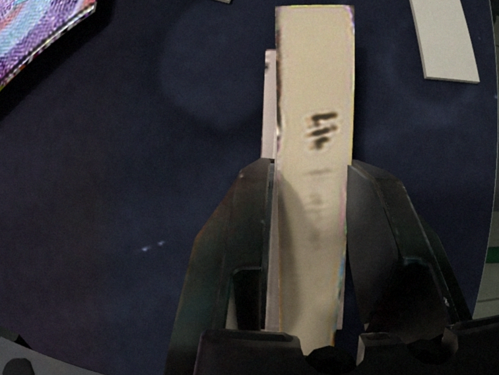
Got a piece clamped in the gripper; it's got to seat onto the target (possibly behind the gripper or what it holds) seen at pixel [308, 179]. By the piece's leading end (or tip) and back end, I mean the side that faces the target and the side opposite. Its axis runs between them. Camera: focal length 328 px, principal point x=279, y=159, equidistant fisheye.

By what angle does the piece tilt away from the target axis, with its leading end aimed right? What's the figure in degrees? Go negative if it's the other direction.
3
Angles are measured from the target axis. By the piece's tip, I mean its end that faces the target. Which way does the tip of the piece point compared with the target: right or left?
Right
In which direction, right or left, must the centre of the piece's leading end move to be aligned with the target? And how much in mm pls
Right, 1.5 mm
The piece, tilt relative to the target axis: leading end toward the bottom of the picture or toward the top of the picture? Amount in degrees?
Up, 2°
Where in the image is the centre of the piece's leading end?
x=311, y=178
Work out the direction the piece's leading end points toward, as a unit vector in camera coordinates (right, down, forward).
[-0.01, 0.11, 0.99]
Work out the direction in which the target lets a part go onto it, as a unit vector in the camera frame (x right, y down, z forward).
[-0.06, 0.15, 0.99]
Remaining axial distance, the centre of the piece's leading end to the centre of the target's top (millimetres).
Hard to tell from nearly end-on: probably 14 to 27 mm. A side view would settle it.
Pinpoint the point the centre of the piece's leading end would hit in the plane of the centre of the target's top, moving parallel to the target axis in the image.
x=304, y=182
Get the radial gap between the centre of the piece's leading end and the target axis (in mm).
1.9 mm
